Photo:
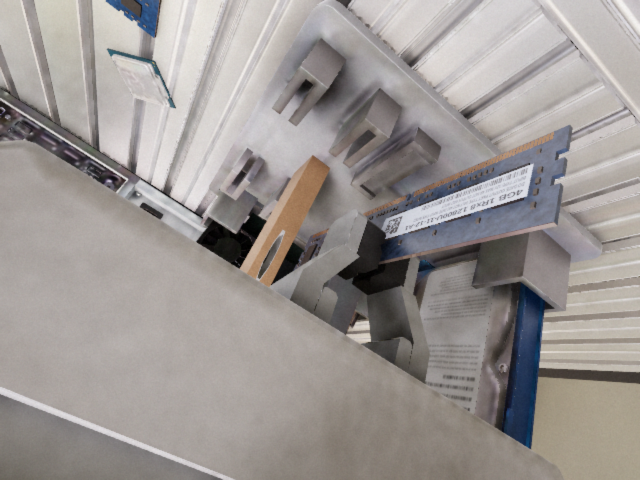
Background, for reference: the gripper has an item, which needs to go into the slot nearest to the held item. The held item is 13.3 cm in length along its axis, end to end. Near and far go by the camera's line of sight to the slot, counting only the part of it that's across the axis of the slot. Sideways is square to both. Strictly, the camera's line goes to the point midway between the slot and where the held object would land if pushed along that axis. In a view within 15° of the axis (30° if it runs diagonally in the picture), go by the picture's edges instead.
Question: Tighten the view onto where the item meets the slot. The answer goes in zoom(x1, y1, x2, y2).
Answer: zoom(220, 140, 460, 380)
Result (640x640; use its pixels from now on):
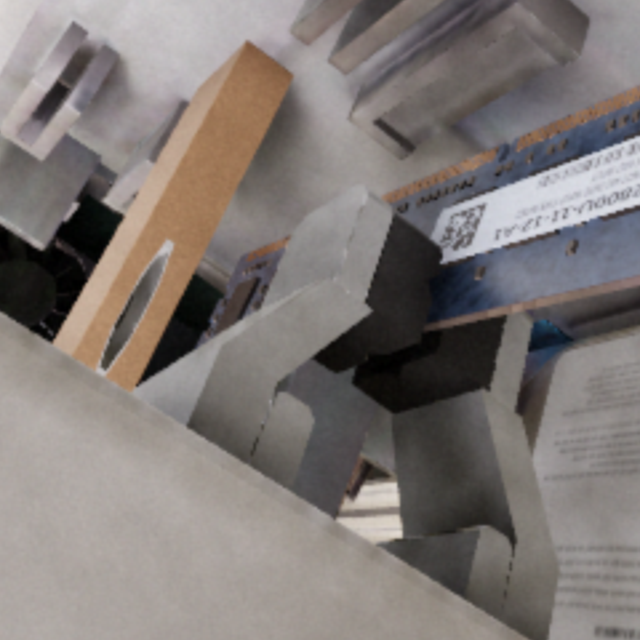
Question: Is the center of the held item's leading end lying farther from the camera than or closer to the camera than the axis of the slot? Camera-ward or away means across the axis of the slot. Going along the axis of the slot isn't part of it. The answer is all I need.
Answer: farther
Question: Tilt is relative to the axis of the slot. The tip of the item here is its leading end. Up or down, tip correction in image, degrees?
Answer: Down 4°
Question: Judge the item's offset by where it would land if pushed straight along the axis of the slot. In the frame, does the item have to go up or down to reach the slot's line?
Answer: It has to go up in the frame.
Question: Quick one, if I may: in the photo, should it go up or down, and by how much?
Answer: Up, 9.7 mm
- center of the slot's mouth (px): (136, 306)
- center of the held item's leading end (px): (213, 317)
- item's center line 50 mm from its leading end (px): (355, 270)
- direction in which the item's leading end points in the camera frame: [-0.50, 0.19, 0.85]
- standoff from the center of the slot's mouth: 15.0 mm
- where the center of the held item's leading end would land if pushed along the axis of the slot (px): (183, 332)
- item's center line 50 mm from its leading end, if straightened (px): (349, 251)
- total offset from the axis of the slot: 11.9 mm
